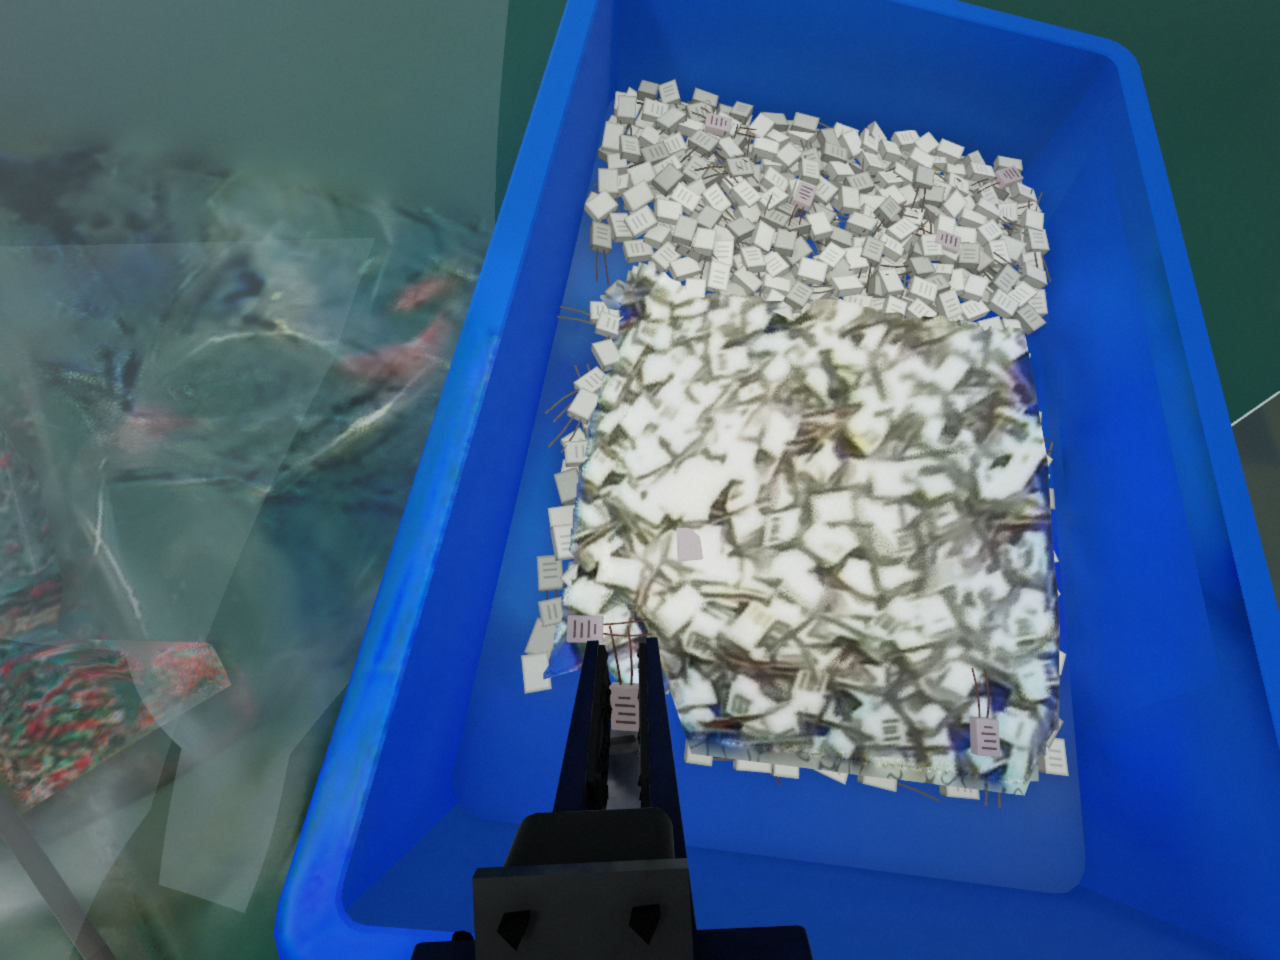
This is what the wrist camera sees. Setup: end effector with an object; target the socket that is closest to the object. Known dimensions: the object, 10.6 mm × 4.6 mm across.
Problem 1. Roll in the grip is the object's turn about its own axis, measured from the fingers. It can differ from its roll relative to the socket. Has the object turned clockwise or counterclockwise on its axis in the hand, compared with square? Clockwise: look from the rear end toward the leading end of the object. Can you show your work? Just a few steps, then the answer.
Across its leading end, its midline runs from (612, 726) to (643, 729)
Square in the fingers, that would run from (612, 728) to (644, 727)
So it's rolled about 13° clockwise
So: Clockwise
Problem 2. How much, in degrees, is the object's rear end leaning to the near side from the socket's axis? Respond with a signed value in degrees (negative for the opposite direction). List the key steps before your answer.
If it were straight, the object would be seen about 72° from end-on
It's seen about 62° from end-on
Its rear end leans 72 - 62 = 10° to the near side, so its leading end points to the far side
So: 10
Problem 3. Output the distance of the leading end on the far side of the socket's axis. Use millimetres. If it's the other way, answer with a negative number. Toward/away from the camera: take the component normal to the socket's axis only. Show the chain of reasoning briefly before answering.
Leading end at (628, 728), socket at (616, 740)
Gap along the axis ≈ 3.1 mm
Pushed straight in, it lands at (628, 737)
Its miss has a component of 1.8 px to the far side
Scale that way ≈ 1.08 px/mm
Offset = 1.8 / 1.08 = 1.7 mm
So: 1.7
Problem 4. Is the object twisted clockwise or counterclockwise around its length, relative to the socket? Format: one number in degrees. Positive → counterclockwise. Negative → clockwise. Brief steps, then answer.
Across its leading end, its midline runs from (612, 726) to (643, 729)
Matched to the socket, that would run from (612, 730) to (644, 725)
So it's rolled about 23° clockwise
So: -23
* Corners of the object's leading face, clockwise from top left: (614, 723), (645, 725), (642, 732), (610, 730)
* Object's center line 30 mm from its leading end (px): (622, 639)
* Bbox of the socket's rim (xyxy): [595, 734, 637, 746]
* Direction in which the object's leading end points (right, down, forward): [0.06, 1.00, 0.07]
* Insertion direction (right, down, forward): [0.07, 0.99, -0.10]
